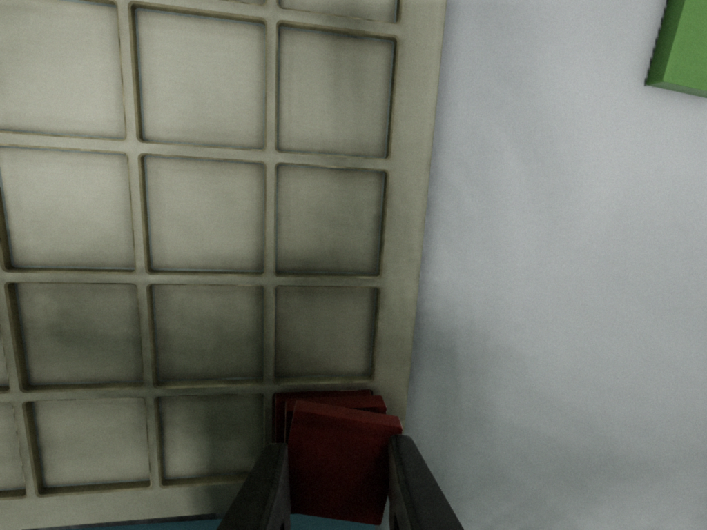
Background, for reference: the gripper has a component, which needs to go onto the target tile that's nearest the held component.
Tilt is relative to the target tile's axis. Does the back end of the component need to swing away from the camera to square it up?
Yes
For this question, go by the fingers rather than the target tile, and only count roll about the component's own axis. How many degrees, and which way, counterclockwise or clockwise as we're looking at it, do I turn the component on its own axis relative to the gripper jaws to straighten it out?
12 degrees counterclockwise
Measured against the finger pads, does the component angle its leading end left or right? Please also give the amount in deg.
0 degrees
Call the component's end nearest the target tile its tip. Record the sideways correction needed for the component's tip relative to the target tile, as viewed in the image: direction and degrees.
Left, 6°
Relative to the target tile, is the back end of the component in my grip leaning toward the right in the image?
No
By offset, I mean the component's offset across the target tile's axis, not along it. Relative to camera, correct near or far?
Far
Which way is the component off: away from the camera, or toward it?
toward
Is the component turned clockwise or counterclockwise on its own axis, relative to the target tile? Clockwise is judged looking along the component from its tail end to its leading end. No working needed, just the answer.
Clockwise
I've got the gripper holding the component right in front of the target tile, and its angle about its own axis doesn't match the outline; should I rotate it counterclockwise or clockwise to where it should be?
Rotate it 8° counterclockwise.
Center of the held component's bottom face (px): (338, 455)
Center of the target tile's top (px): (335, 452)
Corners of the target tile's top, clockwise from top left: (285, 410), (387, 405), (379, 490), (283, 499)
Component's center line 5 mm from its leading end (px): (338, 468)
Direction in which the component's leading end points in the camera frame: [-0.04, -0.14, 0.99]
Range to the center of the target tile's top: 11.3 cm
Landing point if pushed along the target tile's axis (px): (336, 444)
